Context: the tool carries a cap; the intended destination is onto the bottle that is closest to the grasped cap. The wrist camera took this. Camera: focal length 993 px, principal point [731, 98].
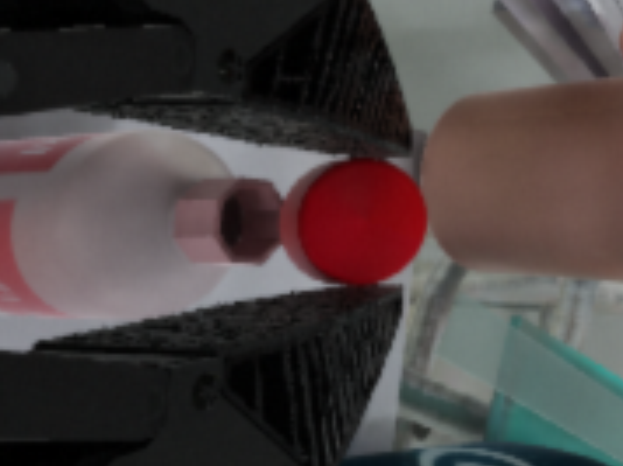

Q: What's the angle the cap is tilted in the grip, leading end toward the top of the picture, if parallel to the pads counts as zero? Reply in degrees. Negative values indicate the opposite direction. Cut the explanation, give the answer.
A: -2
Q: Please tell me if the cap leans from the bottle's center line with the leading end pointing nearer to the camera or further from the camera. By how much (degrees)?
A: further, 29 degrees
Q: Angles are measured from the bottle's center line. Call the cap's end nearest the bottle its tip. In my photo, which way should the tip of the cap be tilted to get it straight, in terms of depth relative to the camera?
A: Toward the camera
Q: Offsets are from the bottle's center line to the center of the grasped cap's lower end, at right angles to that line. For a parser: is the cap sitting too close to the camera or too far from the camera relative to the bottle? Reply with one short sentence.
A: It is too close to the camera.
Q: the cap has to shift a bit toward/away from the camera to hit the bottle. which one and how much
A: away, 2.1 mm
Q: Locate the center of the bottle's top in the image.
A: [252, 221]
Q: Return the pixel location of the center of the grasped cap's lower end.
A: [343, 221]
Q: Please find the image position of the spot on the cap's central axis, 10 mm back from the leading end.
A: [358, 221]
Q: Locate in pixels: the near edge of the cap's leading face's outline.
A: [277, 223]
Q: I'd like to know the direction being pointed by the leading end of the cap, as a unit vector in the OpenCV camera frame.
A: [-0.59, 0.11, 0.80]
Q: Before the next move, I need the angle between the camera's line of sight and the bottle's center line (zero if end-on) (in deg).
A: 40 degrees
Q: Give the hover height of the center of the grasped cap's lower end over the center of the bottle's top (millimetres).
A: 27.3 mm
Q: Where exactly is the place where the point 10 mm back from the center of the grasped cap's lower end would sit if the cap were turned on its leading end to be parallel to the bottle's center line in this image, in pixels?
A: [383, 220]
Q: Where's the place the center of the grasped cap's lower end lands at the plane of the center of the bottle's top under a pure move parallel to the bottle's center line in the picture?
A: [243, 224]
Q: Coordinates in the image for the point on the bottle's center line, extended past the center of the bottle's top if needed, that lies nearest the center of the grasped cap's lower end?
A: [351, 218]
